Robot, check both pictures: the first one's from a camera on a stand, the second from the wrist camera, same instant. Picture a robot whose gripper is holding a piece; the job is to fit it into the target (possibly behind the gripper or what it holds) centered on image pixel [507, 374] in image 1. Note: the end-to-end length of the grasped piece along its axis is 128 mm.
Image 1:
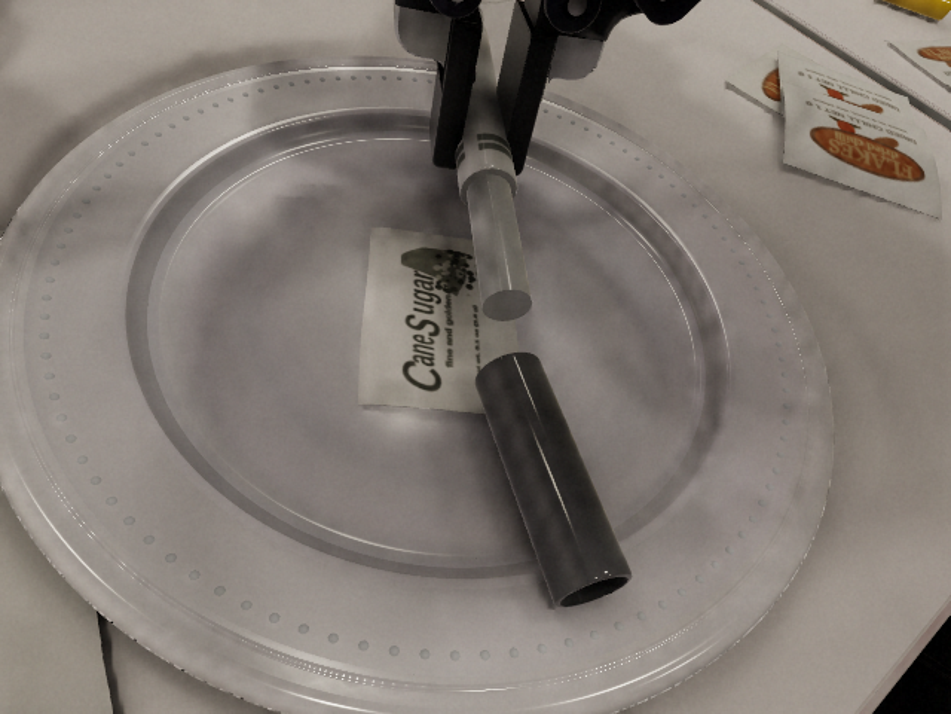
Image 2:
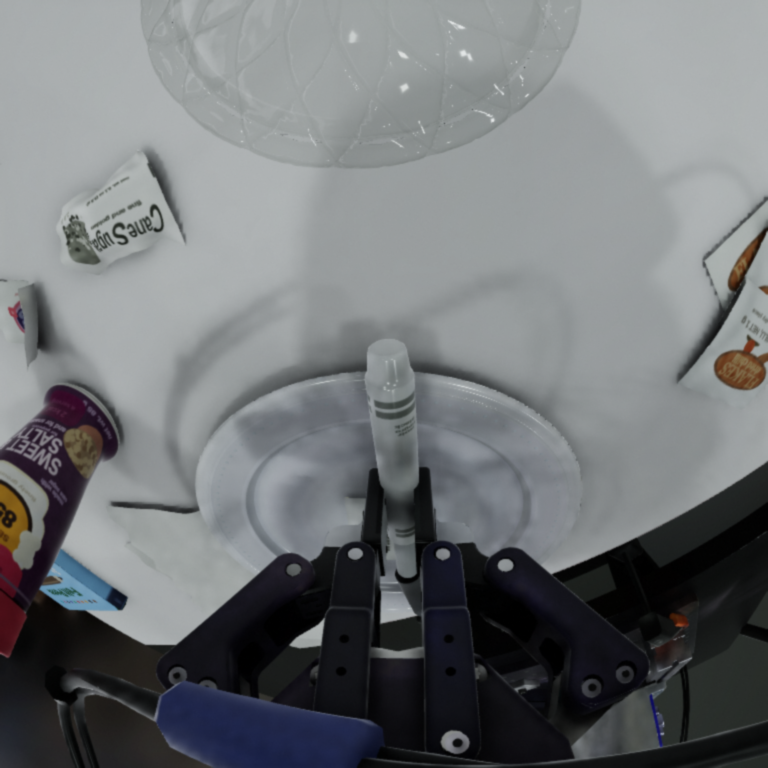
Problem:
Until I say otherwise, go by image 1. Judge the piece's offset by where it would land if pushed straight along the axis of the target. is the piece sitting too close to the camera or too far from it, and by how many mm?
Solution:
too close to the camera, 4 mm
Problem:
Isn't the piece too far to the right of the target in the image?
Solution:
Yes
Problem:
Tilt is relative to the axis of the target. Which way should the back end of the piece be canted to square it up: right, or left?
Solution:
It should be canted left.
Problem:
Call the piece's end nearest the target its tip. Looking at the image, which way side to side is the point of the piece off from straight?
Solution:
Left
